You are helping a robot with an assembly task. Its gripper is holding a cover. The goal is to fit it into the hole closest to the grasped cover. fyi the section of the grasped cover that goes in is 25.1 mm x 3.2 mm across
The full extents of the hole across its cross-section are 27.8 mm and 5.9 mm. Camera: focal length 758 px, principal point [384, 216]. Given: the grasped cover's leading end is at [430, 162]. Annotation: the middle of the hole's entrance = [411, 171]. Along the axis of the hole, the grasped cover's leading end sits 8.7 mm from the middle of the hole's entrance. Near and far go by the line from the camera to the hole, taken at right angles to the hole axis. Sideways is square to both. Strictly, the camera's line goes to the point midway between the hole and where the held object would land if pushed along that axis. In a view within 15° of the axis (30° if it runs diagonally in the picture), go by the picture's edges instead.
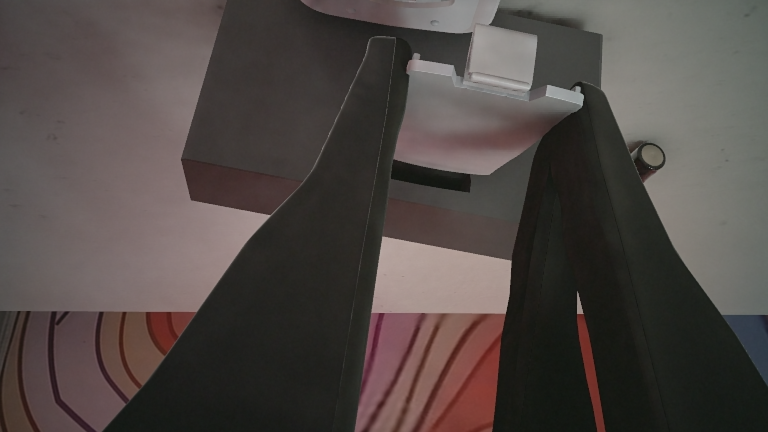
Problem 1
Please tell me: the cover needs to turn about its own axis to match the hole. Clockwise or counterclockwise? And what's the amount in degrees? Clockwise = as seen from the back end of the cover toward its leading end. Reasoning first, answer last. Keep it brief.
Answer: Across its leading end, its midline runs from [389, 154] to [471, 170]
Matched to the hole, that would run from [389, 154] to [471, 170]
So it's rolled about 0°
=> 0 degrees
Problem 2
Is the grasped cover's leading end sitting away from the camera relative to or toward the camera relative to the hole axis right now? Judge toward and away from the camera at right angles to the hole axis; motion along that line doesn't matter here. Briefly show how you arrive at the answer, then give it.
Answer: Leading end at [430, 162], hole at [411, 171]
Gap along the axis ≈ 8.7 mm
Pushed straight in, it lands at [423, 179]
Its miss has a component of 3.3 px toward the camera
Scale that way ≈ 3.88 px/mm
Offset = 3.3 / 3.88 = 0.9 mm
=> Toward
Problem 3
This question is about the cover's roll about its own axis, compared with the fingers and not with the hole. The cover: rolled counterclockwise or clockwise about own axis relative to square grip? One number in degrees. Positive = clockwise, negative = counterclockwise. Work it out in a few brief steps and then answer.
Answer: Across its leading end, its midline runs from [389, 154] to [471, 170]
Square in the fingers, that would run from [389, 153] to [471, 171]
So it's rolled about 1° counterclockwise
=> -1
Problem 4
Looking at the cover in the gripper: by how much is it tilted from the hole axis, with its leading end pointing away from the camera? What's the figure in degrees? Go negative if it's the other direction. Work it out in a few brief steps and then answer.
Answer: If it were straight, the cover would be seen about 29° from end-on
It's seen about 14° from end-on
Its back end leans 29 - 14 = 15° toward the camera, so its leading end points away from the camera
=> +15
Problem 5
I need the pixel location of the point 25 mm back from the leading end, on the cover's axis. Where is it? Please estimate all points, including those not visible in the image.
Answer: [451, 136]
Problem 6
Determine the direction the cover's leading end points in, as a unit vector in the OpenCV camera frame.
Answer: [-0.09, 0.12, 0.99]
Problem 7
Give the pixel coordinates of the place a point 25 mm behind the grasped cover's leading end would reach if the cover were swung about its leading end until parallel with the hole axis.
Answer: [455, 102]
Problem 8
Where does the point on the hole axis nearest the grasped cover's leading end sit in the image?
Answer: [418, 153]
